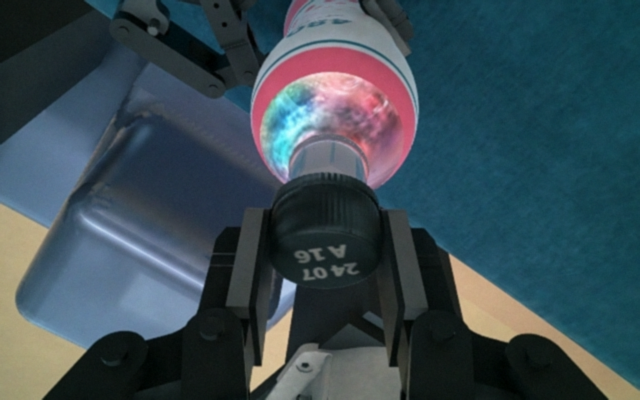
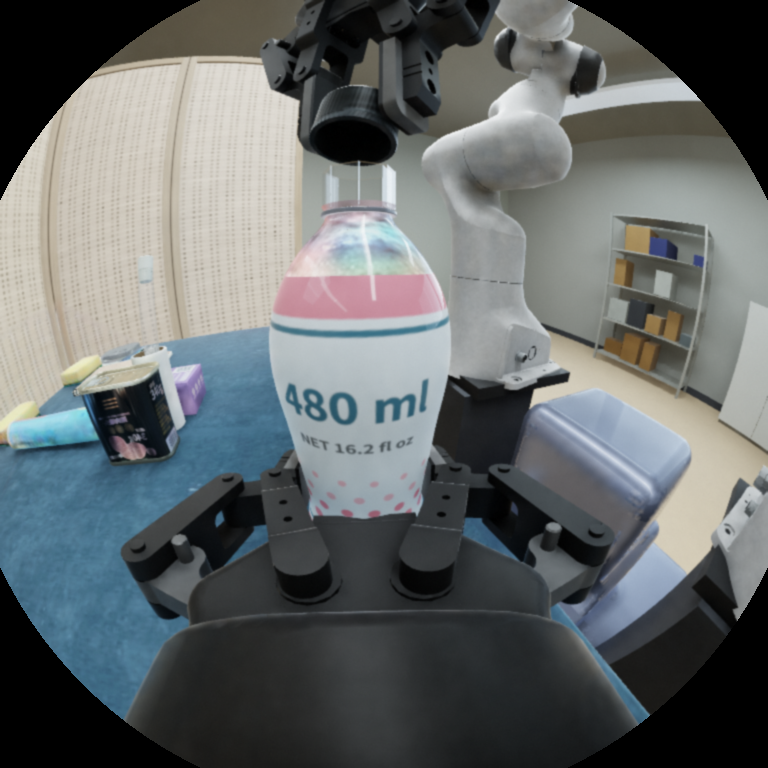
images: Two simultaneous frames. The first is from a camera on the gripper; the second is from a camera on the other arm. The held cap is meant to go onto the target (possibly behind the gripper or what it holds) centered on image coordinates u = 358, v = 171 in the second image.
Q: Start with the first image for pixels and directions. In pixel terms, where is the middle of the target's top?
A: (325, 197)

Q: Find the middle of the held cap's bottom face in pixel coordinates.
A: (325, 207)

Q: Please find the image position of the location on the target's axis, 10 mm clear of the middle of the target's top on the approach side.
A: (323, 216)

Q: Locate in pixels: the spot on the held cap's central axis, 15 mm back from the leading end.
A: (325, 251)

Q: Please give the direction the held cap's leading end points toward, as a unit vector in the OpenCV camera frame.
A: [0.00, -0.78, 0.63]

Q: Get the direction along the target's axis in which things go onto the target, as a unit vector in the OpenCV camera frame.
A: [0.07, -0.55, 0.83]

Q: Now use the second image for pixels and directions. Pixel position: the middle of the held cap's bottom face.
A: (352, 143)

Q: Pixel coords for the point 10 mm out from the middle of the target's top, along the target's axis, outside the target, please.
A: (359, 147)

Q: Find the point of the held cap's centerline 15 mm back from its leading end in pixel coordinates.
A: (359, 116)

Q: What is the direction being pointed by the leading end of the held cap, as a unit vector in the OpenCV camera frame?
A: [-0.12, 0.98, 0.14]

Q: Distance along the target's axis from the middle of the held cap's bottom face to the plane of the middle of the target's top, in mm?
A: 10.5 mm

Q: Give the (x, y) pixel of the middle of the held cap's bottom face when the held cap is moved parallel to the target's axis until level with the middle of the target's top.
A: (352, 169)

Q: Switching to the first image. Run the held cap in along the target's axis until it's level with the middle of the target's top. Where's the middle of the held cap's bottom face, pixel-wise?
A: (327, 188)

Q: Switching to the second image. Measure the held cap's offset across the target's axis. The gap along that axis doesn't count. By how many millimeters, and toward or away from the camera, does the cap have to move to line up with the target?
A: 2.4 mm away from the camera.

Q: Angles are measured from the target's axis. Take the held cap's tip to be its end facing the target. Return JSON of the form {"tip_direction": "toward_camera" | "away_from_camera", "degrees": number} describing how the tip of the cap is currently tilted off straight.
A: {"tip_direction": "toward_camera", "degrees": 15.8}

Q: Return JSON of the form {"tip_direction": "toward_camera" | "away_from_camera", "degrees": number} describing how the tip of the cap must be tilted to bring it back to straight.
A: {"tip_direction": "away_from_camera", "degrees": 15.8}

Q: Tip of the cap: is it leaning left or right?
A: Left.

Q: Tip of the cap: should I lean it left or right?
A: Right.

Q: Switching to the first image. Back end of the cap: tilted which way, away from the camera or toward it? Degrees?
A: Away from the camera, 16.9°

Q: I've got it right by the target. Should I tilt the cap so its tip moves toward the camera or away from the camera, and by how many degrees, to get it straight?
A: Tip away from the camera, 16.9°

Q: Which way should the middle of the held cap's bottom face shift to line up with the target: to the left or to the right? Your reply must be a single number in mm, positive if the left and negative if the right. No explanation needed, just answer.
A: 0.1
